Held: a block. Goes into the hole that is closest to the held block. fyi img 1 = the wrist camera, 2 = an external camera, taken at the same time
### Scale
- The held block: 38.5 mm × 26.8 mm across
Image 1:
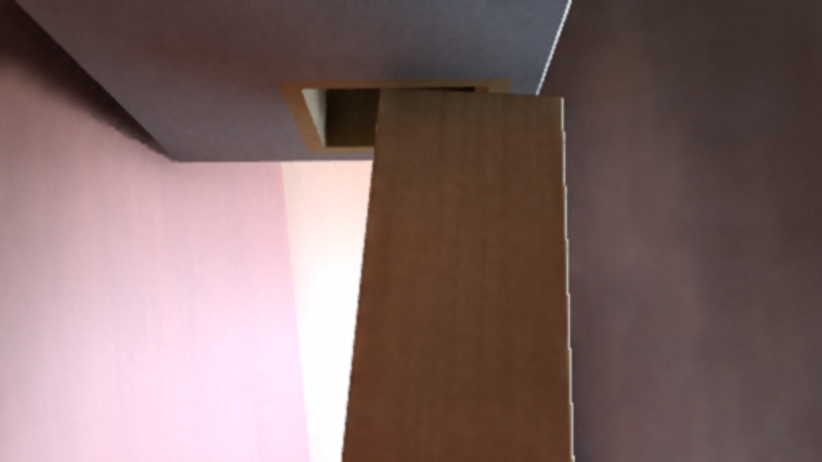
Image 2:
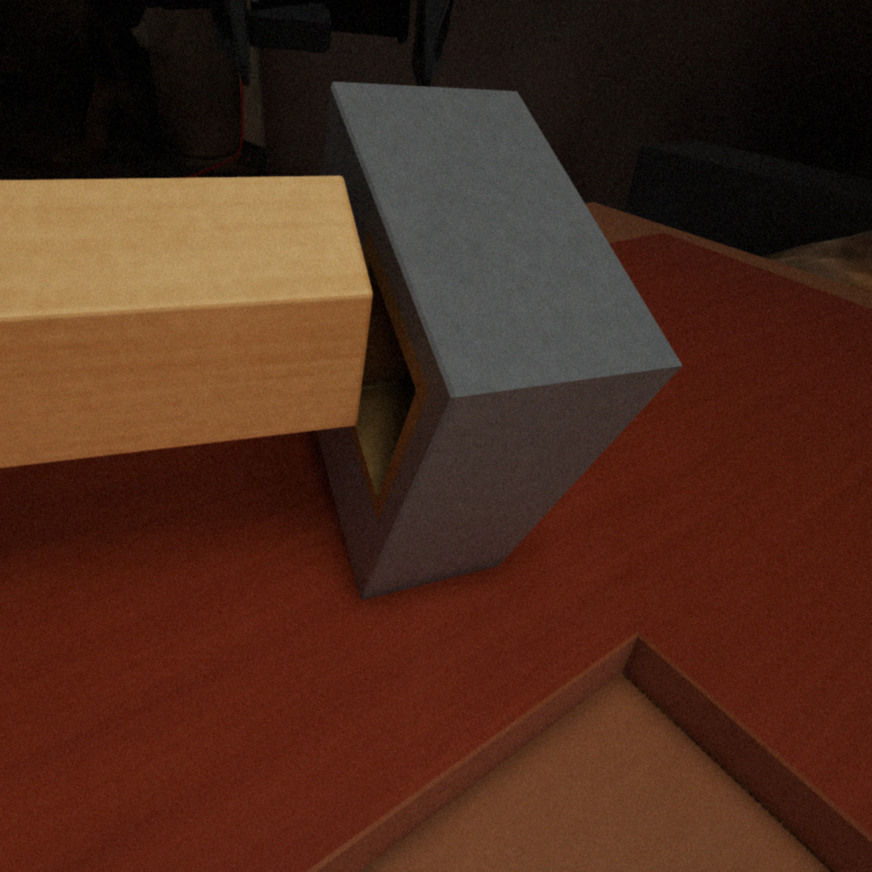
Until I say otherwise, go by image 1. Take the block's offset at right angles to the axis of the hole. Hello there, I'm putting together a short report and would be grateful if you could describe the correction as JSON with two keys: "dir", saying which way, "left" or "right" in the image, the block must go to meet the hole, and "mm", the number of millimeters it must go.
{"dir": "left", "mm": 16.4}
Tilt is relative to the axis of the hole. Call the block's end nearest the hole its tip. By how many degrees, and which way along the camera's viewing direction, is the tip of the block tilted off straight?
4° away from the camera
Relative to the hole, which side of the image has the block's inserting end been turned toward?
Right
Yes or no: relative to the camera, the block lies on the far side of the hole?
No
